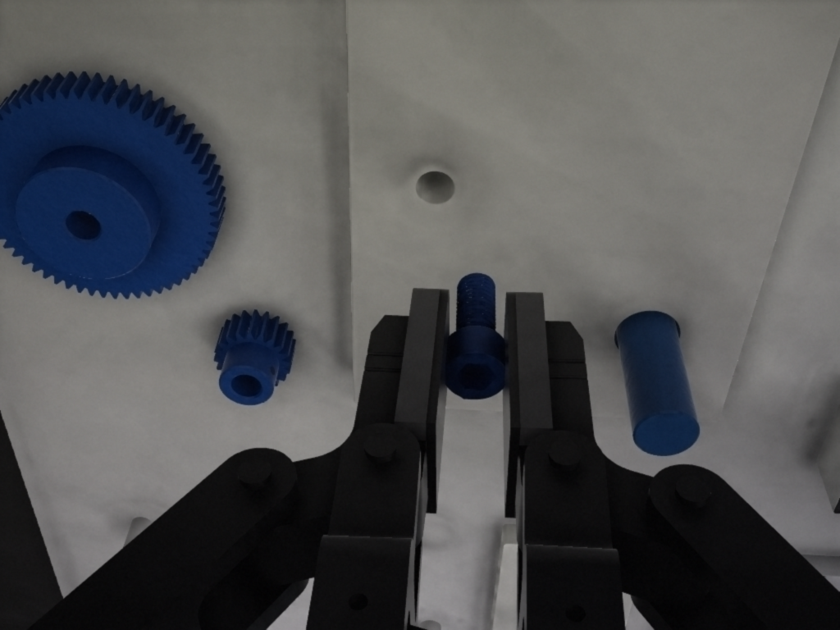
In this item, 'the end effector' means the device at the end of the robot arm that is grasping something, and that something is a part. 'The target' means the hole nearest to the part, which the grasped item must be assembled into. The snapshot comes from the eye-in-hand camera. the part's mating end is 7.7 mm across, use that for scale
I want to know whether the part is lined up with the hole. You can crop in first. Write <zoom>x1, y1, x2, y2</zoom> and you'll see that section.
<zoom>320, 120, 650, 450</zoom>
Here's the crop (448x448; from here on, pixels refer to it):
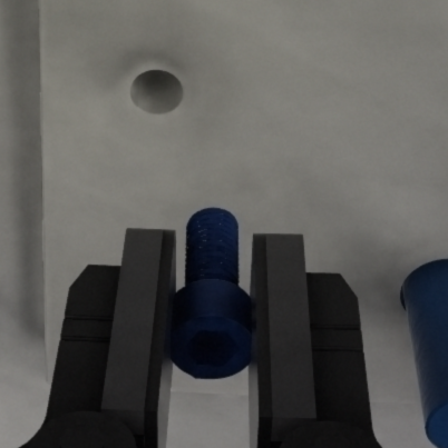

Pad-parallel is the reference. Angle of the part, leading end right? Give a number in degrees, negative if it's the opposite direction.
-1

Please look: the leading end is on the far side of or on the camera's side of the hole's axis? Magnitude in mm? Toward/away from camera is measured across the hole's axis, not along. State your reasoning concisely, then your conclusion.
Leading end at (212, 226), hole at (156, 93)
Gap along the axis ≈ 41.1 mm
Pushed straight in, it lands at (213, 80)
Its miss has a component of 14.4 px towards the camera
Scale that way ≈ 4.89 px/mm
Offset = 14.4 / 4.89 = 2.9 mm
Answer: camera's side, 2.9 mm
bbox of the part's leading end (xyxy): [185, 205, 238, 246]
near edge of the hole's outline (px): (156, 71)
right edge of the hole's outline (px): (182, 94)
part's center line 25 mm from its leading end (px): (211, 341)
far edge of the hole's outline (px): (156, 114)
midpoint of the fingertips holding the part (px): (212, 314)
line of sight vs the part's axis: 39 degrees
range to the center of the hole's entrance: 24.0 cm
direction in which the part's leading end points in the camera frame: [0.05, -0.65, 0.76]
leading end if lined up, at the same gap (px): (147, 239)
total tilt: 1 degree
